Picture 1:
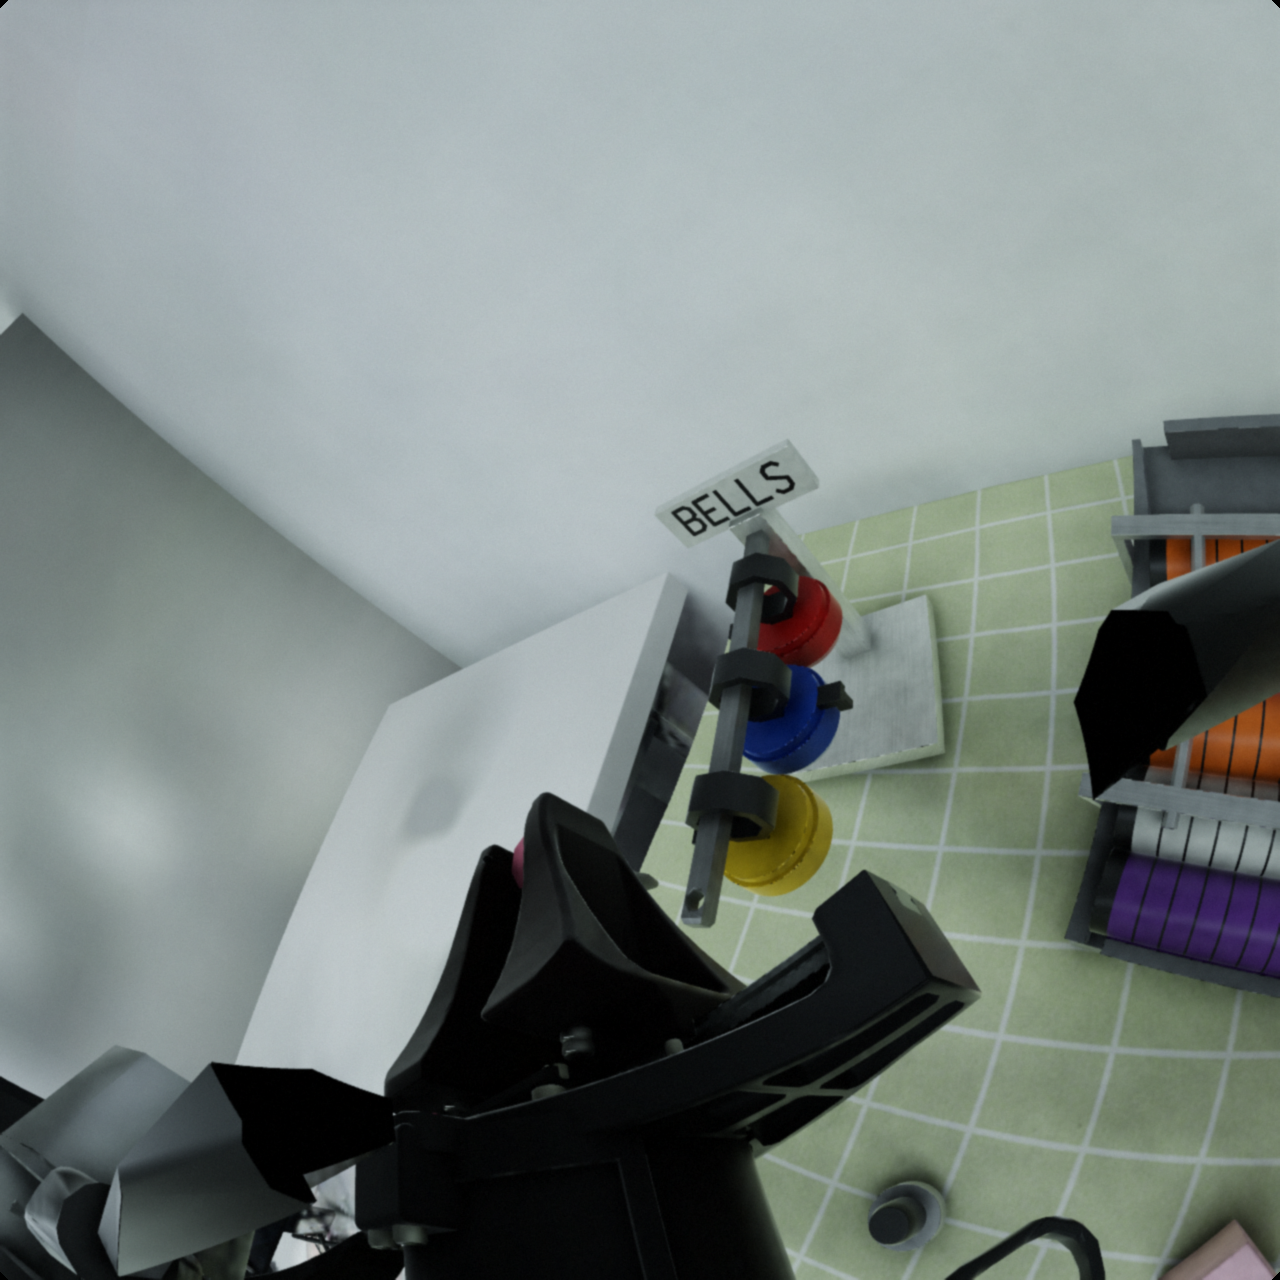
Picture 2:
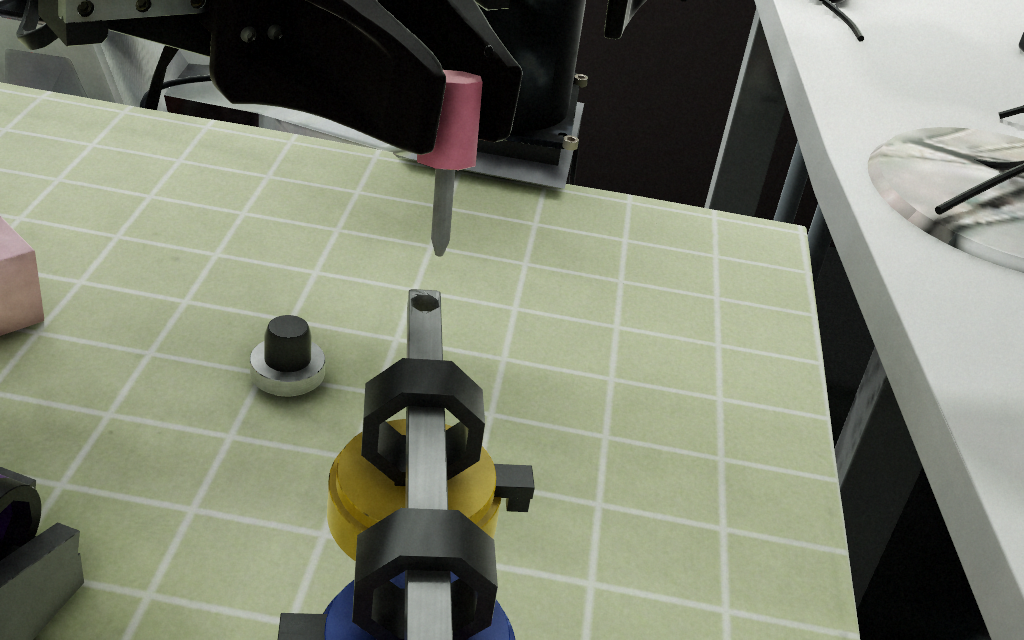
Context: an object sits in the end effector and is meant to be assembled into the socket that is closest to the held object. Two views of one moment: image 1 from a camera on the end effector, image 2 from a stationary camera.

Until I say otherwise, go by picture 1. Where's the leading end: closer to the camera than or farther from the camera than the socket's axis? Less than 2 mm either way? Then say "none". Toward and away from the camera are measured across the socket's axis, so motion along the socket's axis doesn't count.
farther
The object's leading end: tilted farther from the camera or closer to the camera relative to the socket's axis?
farther
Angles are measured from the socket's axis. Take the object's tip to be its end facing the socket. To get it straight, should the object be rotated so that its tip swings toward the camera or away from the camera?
Toward the camera
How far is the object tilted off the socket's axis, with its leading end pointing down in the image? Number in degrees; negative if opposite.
-11
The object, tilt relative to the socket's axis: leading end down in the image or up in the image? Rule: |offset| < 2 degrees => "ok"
up
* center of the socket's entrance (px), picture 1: (694, 899)
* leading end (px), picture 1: (656, 884)
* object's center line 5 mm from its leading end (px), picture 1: (645, 882)
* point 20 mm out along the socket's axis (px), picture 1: (653, 880)
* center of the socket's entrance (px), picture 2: (424, 302)
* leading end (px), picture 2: (439, 255)
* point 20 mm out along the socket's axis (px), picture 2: (431, 241)
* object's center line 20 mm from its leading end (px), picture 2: (444, 183)
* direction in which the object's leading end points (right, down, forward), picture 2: [-0.09, 0.91, 0.40]
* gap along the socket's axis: 16 mm
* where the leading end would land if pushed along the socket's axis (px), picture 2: (434, 304)
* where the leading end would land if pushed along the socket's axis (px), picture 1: (688, 899)
